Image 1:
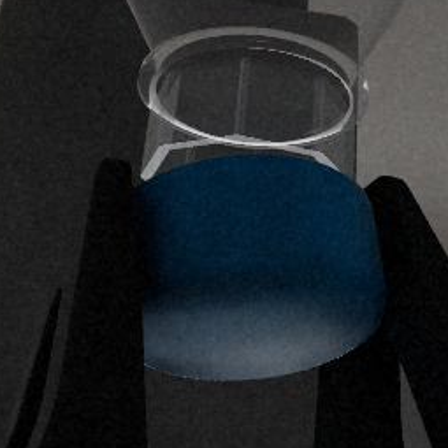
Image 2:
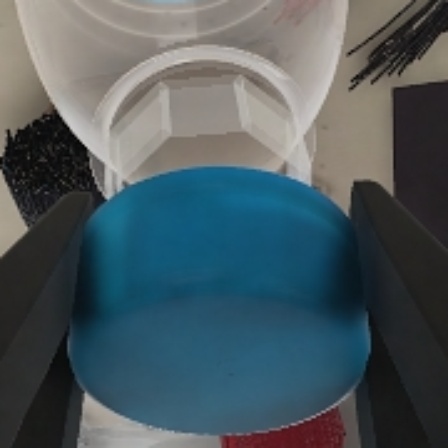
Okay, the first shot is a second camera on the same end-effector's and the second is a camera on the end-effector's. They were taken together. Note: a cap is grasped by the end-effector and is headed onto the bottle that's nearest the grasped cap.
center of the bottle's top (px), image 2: (210, 210)
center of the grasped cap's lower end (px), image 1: (240, 229)
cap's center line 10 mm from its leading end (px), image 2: (219, 333)
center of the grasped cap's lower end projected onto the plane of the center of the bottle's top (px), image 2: (214, 214)
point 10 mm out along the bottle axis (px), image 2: (217, 268)
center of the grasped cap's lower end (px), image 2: (218, 253)
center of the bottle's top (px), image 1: (245, 182)

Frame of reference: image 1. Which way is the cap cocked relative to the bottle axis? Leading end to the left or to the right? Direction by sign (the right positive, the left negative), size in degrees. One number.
-8.9

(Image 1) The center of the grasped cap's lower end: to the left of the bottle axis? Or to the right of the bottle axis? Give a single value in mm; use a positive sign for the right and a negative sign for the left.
-0.2
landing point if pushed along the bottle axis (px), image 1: (244, 179)

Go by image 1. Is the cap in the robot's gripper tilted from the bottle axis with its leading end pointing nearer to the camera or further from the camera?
further

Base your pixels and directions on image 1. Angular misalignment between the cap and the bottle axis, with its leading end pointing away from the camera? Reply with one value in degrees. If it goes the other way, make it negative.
11.4

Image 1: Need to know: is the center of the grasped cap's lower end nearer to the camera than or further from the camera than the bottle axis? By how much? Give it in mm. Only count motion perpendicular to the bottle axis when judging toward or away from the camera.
0.8 mm nearer

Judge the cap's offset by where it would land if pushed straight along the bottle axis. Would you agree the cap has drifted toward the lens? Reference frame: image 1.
Yes
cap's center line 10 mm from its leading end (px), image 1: (246, 300)

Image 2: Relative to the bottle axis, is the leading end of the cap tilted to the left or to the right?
right

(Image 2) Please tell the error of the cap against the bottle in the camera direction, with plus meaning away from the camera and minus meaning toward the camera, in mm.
+0.7 mm

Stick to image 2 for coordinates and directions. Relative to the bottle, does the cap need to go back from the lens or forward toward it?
Forward toward the lens, 0.7 mm.
